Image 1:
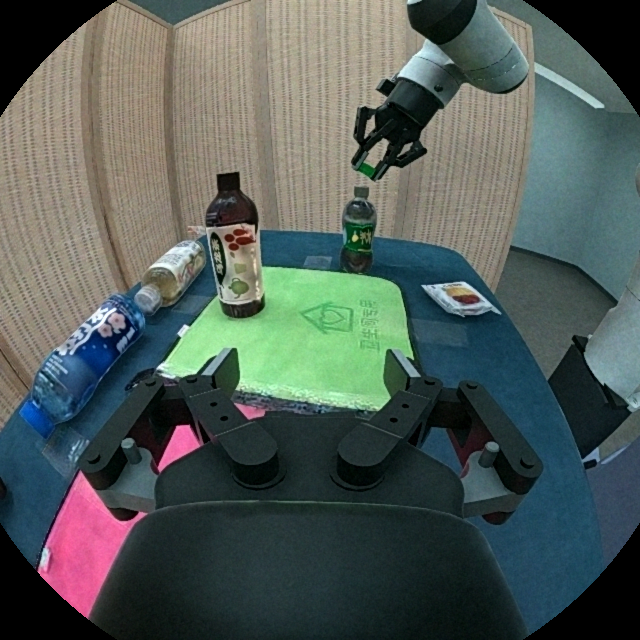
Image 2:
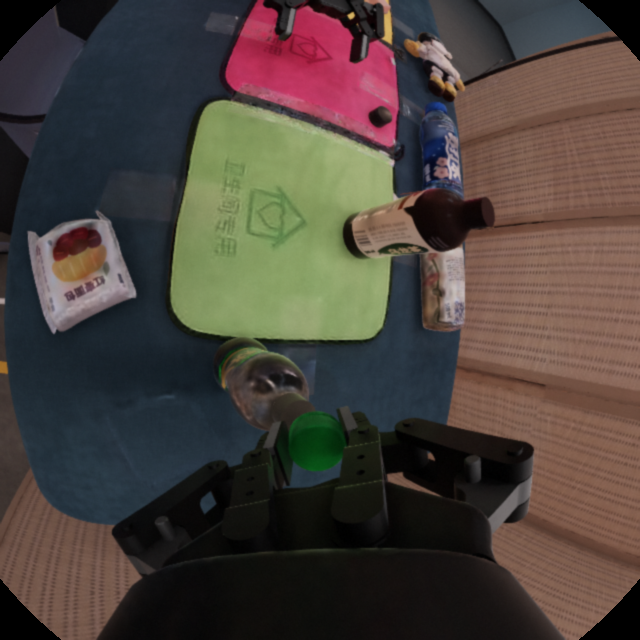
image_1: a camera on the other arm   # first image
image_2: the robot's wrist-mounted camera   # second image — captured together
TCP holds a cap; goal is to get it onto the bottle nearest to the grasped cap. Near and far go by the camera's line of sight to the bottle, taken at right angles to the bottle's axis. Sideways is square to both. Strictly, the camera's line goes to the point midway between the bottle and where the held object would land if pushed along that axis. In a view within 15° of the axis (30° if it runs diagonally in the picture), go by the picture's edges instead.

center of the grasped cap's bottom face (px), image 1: (362, 173)
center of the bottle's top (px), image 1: (361, 186)
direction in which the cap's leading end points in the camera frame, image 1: [-0.46, 0.71, 0.53]
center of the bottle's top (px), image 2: (298, 418)
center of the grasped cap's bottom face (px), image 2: (315, 434)
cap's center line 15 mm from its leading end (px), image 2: (317, 448)
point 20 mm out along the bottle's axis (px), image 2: (313, 431)
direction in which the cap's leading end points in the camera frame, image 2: [-0.06, -0.12, 0.99]
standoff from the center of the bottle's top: 23 mm
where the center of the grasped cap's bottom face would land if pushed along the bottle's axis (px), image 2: (298, 418)
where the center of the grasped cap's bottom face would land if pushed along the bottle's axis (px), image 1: (362, 186)
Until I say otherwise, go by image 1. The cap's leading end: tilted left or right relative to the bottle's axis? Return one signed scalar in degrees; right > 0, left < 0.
-26
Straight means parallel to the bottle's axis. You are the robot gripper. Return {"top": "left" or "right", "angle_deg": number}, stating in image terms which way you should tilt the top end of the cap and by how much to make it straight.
{"top": "left", "angle_deg": 26}
